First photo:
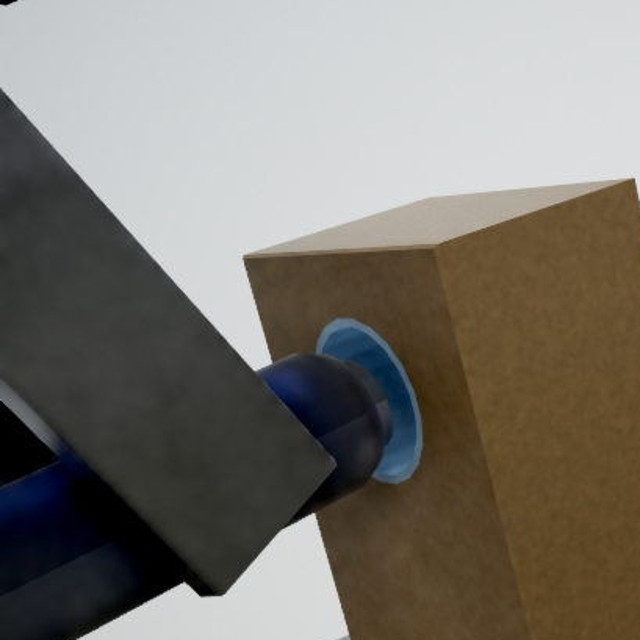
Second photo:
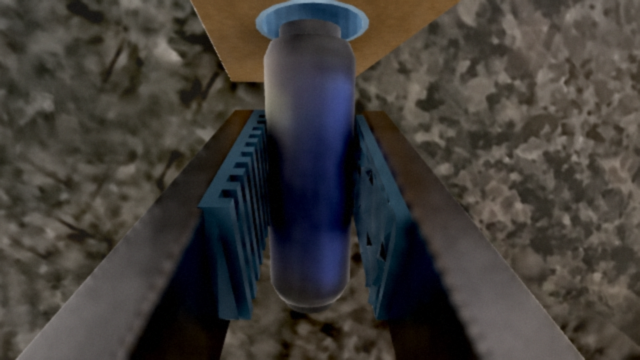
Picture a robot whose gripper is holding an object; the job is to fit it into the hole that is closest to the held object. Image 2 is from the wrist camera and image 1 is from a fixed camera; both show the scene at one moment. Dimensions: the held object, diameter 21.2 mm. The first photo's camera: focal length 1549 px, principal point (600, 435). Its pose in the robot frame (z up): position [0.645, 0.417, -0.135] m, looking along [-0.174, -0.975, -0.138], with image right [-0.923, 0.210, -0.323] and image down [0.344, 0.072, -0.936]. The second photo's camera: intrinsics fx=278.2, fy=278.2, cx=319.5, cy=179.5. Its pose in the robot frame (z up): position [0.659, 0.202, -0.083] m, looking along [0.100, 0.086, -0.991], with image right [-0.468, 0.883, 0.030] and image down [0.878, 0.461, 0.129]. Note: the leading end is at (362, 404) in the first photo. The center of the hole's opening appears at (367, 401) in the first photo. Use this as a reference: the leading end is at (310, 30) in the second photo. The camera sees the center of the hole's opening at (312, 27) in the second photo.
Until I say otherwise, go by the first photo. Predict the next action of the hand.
Tilt the object's tail end 4° toward the top of the picture, pivoting on its leading end. Shift the object 1 mm toward the viewer. Then push it straight in.
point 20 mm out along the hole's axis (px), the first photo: (250, 449)
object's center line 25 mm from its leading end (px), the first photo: (217, 475)
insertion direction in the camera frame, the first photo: [0.71, -0.34, 0.62]
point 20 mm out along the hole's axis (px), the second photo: (313, 117)
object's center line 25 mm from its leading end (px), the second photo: (310, 140)
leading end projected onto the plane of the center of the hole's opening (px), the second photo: (310, 27)
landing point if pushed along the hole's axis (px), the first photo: (365, 402)
